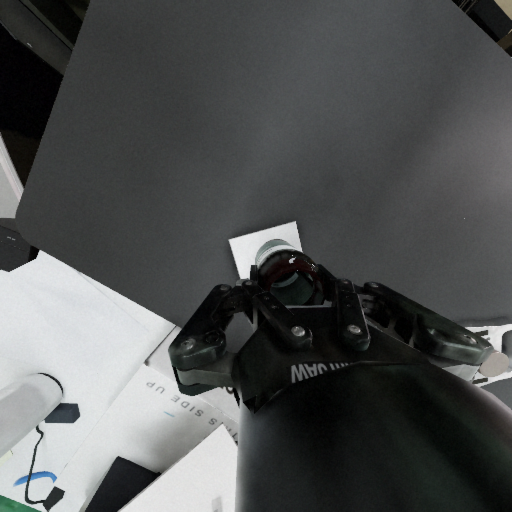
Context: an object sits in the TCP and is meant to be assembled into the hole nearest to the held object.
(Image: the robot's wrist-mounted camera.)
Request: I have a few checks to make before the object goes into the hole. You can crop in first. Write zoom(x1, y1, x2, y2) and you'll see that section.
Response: zoom(220, 220, 320, 320)
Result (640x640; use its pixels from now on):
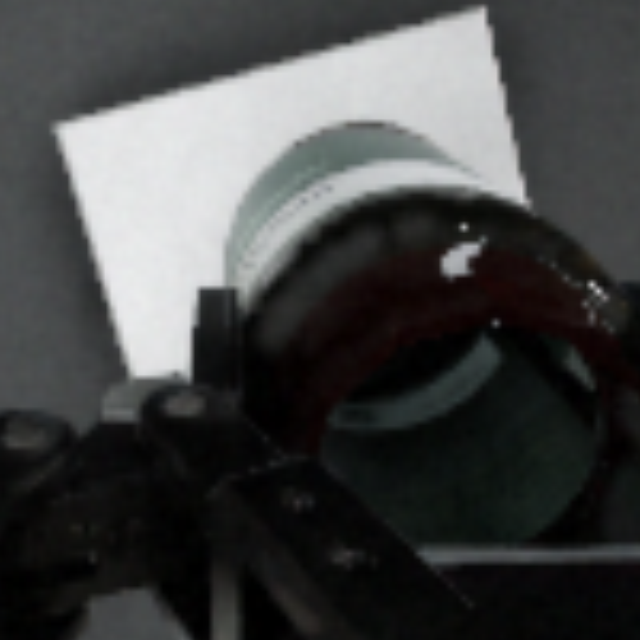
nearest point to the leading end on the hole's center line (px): [379, 265]
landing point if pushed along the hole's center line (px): [342, 234]
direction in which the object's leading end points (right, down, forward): [-0.01, -0.23, 0.97]
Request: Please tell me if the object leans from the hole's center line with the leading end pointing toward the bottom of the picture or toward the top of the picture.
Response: up
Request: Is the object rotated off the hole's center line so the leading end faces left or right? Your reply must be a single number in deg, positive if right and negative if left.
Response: -1
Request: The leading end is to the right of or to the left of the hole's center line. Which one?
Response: left
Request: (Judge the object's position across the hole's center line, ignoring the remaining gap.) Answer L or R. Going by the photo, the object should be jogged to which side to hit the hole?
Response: R
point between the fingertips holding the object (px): [409, 328]
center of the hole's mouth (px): [362, 240]
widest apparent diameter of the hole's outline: 241 px
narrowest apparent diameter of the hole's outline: 232 px
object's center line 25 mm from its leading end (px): [373, 289]
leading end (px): [357, 259]
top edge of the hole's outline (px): [365, 120]
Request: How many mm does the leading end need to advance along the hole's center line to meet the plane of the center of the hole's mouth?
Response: Hard to tell from nearly end-on: probably 29 to 56 mm. A side view would settle it.
